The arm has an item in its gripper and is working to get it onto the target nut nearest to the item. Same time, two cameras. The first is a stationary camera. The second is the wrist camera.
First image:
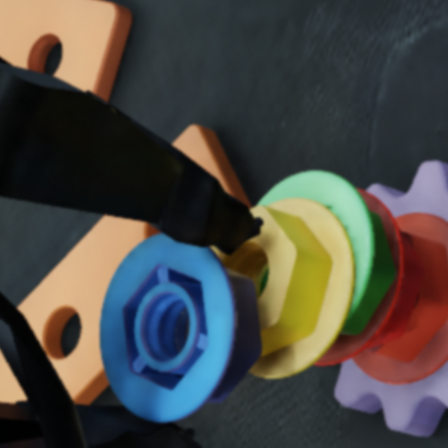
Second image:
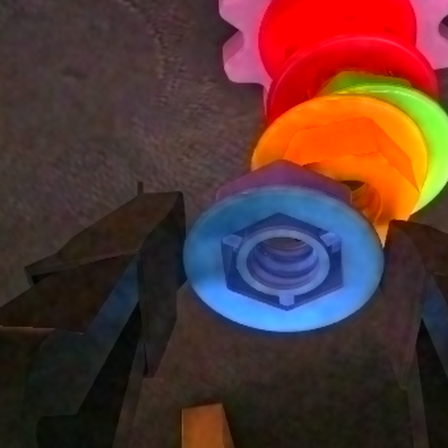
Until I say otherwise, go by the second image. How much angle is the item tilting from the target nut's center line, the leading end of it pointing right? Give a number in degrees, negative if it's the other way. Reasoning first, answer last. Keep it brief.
Leading end at (285, 217)
10 mm back along its center line: (283, 255)
If it were straight, that would be at (290, 254)
The difference has a component of 6.8 px left
At about 5.75 px/mm, that's 6.8 / 5.75 = 1.2 mm
Its back end leans asin(1.2 / 10) = 7° that way, so its leading end points right
Answer: 7

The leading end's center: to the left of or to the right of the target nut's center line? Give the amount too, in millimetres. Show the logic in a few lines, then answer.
Leading end at (285, 217), target nut at (347, 208)
Gap along the axis ≈ 1.5 mm
Pushed straight on, it lands at (284, 211)
Its miss has a component of 62.5 px left
Scale that way ≈ 5.48 px/mm
Offset = 62.5 / 5.48 = 11.4 mm
Answer: 11.4 mm left

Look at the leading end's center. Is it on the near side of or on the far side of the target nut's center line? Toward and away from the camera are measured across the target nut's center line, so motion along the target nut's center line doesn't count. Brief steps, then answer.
The second image: leading end at (285, 217), target nut at (347, 208)
The first image: leading end at (212, 331), target nut at (242, 275)
Let g be the gap along the axis, d the offset away from the second image's camera, and s the offset to the right in the second image
s ≈ -11.4 mm
In the second image it looks -0.8 mm out along the axis: 0.65 g + 0.76 d + 0.04 s = -0.8
In the first image it looks 2.3 mm out along the axis: 0.7 g - 0.71 d + 0.01 s = 2.3
Solving: g = 1.6 mm, d = -1.8 mm
Answer: Near side
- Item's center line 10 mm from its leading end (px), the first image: (173, 327)
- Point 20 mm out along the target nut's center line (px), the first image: (166, 253)
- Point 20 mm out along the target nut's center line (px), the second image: (363, 285)
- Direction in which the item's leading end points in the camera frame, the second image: [0.03, -0.67, 0.74]
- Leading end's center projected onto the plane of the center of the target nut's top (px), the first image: (218, 332)

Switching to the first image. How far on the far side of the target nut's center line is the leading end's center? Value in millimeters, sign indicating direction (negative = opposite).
1.9
